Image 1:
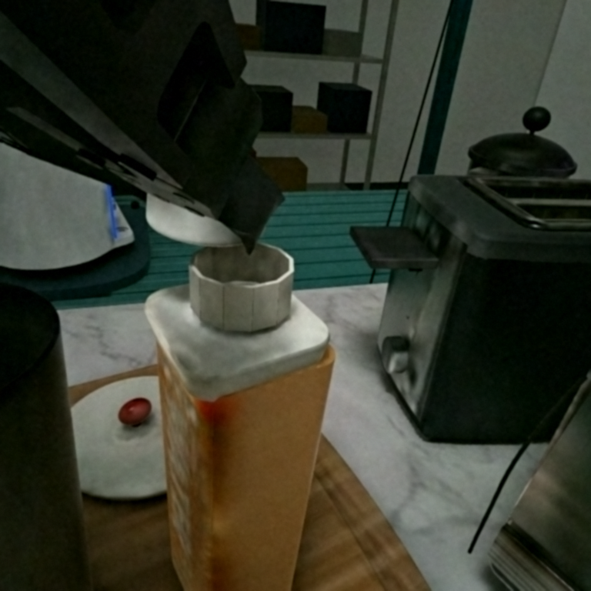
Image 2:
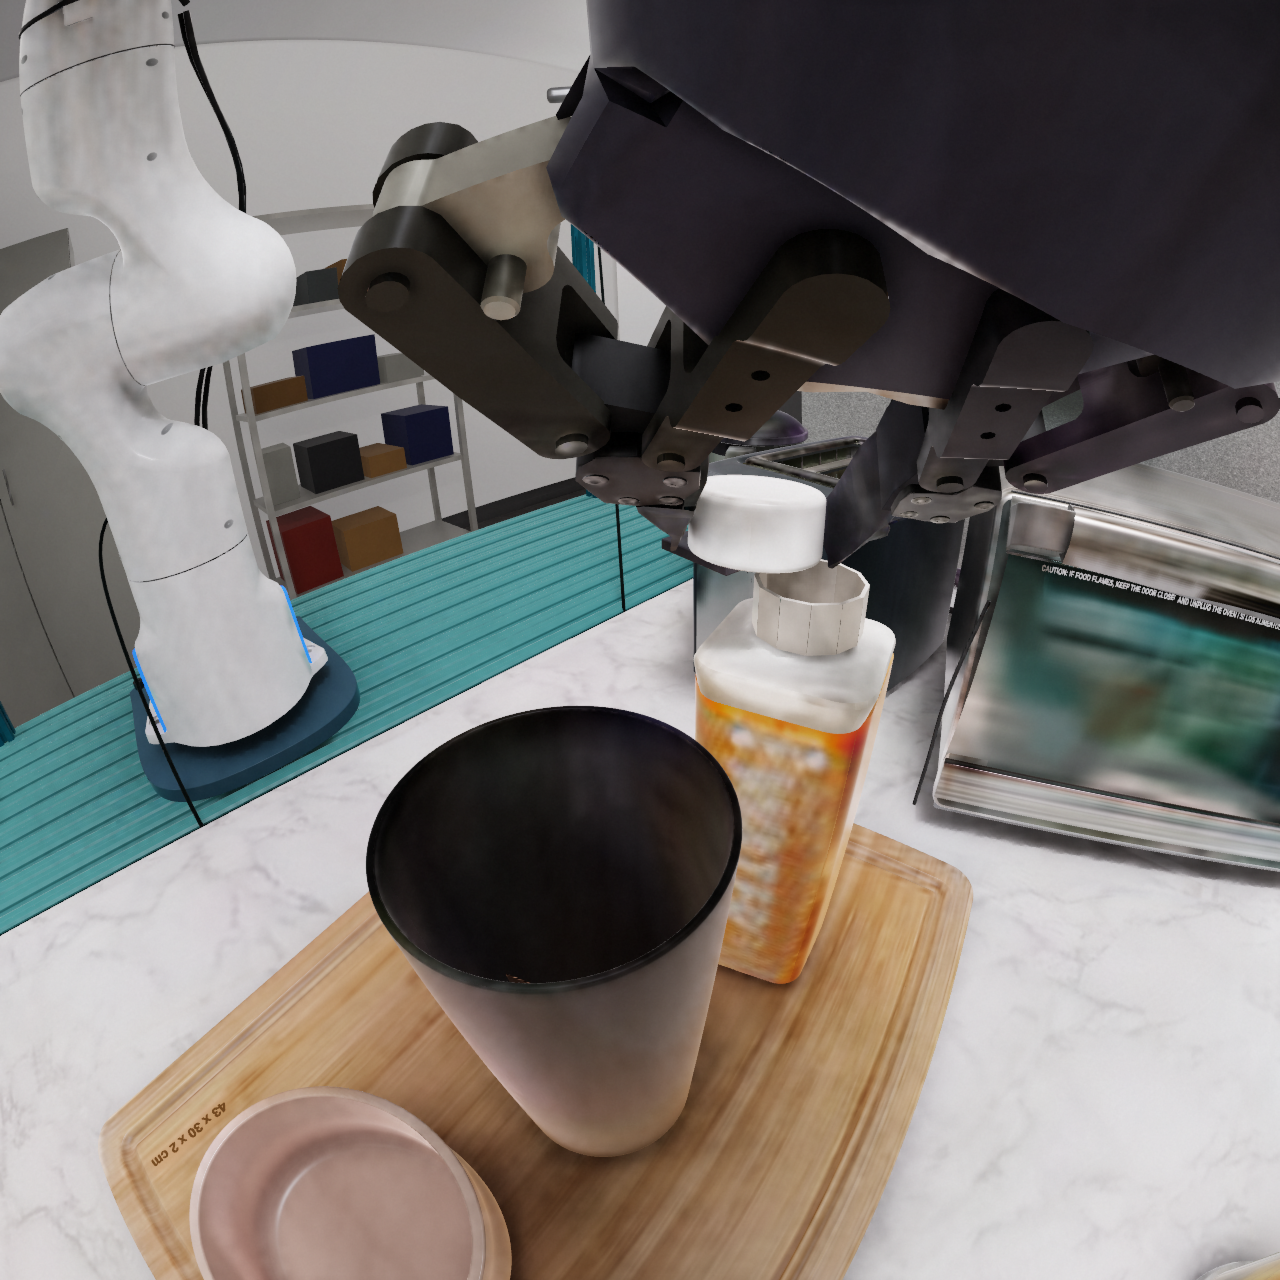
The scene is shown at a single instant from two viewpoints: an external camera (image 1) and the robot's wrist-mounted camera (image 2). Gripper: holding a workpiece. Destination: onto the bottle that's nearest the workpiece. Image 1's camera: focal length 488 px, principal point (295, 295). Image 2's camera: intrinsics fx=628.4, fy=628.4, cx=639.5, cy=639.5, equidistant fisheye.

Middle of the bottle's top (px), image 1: (242, 261)
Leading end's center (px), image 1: (207, 224)
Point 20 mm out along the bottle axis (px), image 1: (243, 207)
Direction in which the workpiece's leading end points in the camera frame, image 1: [-0.16, 0.87, 0.47]
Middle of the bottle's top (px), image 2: (812, 579)
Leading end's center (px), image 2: (754, 551)
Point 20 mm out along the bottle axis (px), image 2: (817, 519)
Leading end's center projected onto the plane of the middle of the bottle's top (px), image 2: (753, 575)
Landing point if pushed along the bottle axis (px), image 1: (207, 244)
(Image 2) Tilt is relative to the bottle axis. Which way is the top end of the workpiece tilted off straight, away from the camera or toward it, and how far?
Away from the camera, 5 degrees
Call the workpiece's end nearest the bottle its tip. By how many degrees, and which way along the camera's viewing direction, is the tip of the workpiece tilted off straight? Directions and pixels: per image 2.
5° toward the camera
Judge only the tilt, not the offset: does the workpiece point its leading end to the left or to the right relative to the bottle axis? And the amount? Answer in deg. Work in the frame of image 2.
Left, 3°
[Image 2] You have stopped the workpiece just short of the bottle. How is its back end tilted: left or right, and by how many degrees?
Right, 3°
